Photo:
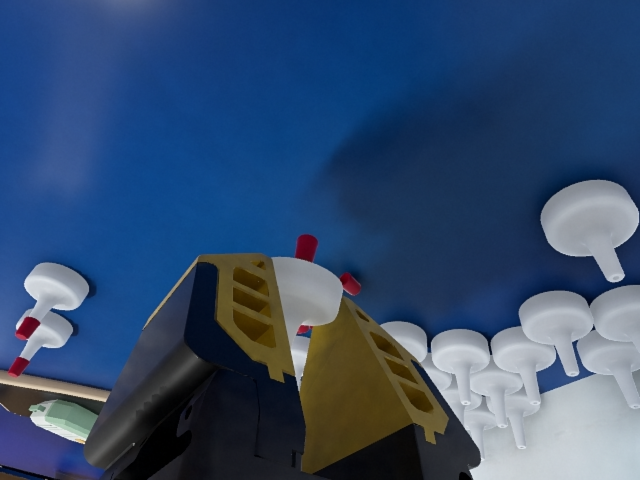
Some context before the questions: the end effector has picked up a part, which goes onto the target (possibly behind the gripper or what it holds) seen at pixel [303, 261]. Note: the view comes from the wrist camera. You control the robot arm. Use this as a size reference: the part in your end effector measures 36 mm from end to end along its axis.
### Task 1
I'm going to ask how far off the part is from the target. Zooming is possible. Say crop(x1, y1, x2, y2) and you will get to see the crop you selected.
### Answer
crop(230, 220, 360, 350)
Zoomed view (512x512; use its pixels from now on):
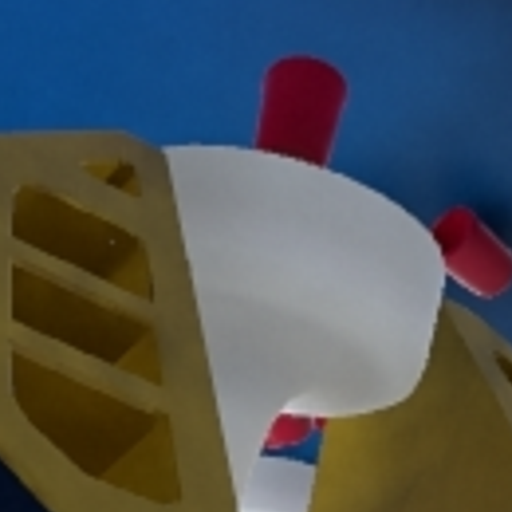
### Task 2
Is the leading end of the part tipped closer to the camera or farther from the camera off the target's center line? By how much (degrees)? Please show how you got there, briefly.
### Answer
If it were straight, the part would be seen about 51° from end-on
It's seen about 66° from end-on
Its tail end leans 66 - 51 = 15° farther from the camera, so its leading end points closer to the camera
So: 15° closer
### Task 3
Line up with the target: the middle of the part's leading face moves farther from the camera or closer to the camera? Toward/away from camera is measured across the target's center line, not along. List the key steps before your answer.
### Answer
Leading end at (274, 235), target at (289, 164)
Gap along the axis ≈ 7.1 mm
Pushed straight on, it lands at (286, 178)
Its miss has a component of 14.0 px farther from the camera
Scale that way ≈ 7.0 px/mm
Offset = 14.0 / 7.0 = 2.0 mm
So: closer
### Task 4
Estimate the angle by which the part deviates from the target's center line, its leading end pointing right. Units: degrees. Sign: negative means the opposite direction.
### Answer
4
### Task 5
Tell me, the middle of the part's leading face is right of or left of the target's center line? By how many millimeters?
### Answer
0.0 mm
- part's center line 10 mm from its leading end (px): (246, 334)
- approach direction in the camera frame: [0.12, -0.70, 0.71]
